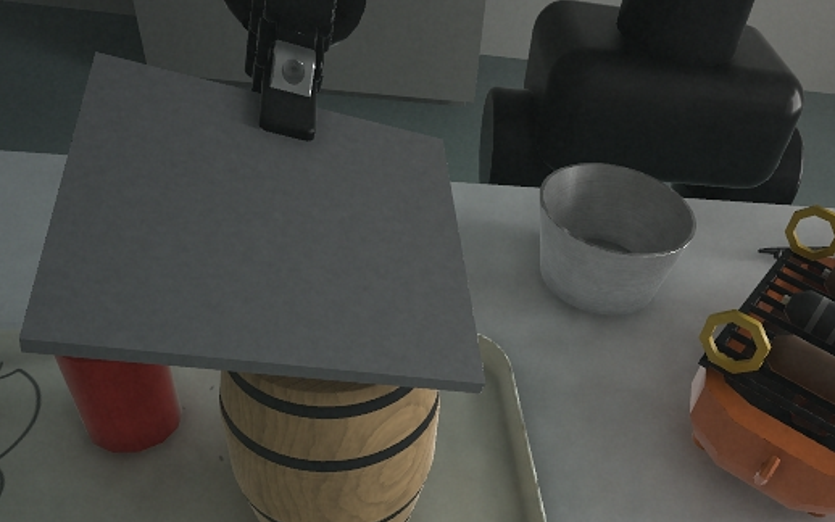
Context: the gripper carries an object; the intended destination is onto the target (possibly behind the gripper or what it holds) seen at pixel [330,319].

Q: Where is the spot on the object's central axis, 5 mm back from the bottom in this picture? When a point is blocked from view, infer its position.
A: (284, 216)
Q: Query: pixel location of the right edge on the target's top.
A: (430, 315)
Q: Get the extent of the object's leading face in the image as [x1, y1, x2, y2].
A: [21, 66, 479, 393]
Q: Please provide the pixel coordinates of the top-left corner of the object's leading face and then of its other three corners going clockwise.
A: (95, 66), (438, 150), (479, 393), (21, 352)
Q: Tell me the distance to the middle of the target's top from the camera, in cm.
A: 29.6 cm
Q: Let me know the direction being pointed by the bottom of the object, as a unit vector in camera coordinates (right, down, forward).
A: [-0.41, 0.57, 0.71]
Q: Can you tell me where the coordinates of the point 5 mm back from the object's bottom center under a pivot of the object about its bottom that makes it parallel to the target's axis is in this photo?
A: (281, 214)
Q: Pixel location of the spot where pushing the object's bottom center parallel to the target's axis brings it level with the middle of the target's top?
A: (287, 282)
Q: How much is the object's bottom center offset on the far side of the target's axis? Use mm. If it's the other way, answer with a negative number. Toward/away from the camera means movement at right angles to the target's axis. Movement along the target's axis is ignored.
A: 23
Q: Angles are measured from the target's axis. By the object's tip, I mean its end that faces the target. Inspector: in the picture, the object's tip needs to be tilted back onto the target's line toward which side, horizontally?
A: Right
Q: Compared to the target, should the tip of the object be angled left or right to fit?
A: Right.
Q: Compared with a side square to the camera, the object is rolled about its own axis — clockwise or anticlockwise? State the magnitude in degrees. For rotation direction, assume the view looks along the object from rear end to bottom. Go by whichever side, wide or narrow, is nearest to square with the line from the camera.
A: anticlockwise, 8°
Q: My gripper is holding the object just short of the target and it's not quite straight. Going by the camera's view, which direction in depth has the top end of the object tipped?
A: Toward the camera
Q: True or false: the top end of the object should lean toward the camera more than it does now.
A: False
